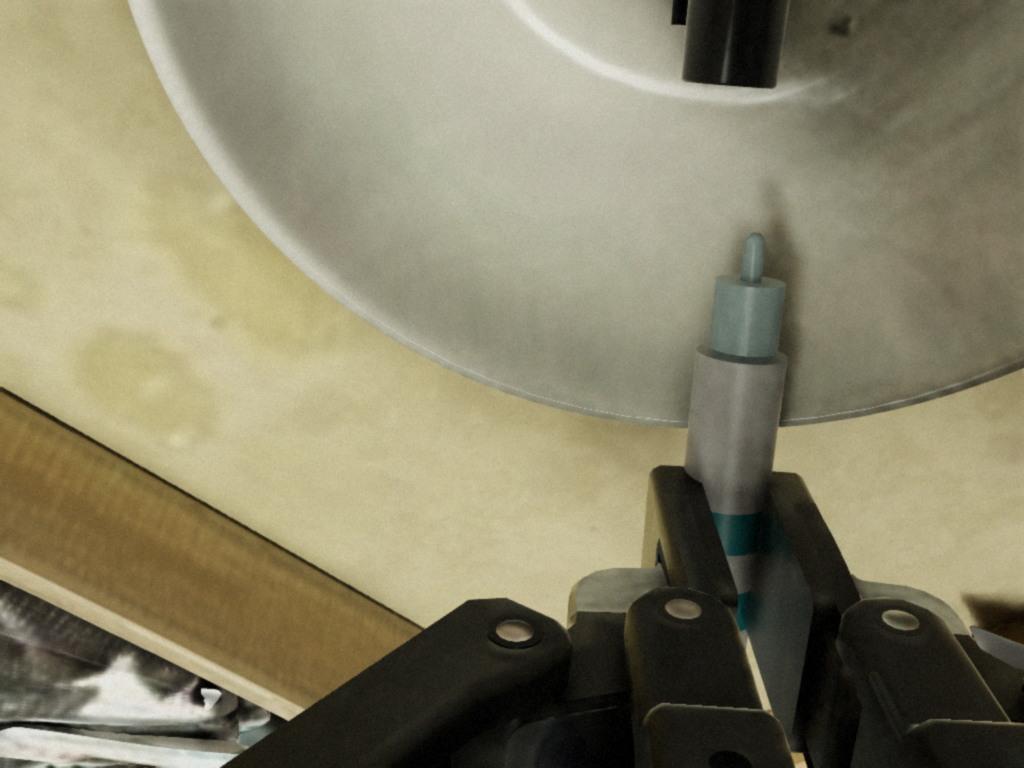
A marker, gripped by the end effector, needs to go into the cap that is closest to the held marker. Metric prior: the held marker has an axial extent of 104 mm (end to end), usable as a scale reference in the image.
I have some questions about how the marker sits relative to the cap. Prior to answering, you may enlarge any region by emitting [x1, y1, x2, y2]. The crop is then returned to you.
[444, 30, 1024, 610]
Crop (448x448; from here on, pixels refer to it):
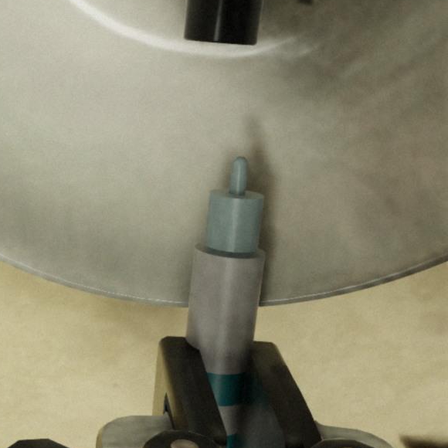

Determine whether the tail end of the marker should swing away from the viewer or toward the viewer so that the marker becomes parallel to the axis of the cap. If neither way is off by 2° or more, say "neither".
neither

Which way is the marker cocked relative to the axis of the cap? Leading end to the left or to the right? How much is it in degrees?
Left, 1°

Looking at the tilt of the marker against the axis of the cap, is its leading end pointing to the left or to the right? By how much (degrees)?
Left, 1°

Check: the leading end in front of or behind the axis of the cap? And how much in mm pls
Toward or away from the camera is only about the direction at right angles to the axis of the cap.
Hard to tell from this view: probably between 10 mm in front and 16 mm behind. I'd look again from closer, or from another side.

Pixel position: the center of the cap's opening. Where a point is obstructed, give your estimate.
(219, 42)

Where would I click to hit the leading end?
(241, 155)

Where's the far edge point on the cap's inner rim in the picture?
(220, 41)

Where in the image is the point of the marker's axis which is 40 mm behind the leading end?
(215, 372)

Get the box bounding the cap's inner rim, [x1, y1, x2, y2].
[187, 39, 252, 44]

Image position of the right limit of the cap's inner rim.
(252, 44)

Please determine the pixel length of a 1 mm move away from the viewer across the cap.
0.2

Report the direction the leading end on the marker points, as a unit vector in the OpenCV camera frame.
[0.06, -0.96, -0.27]

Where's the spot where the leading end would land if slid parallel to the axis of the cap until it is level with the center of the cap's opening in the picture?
(255, 45)
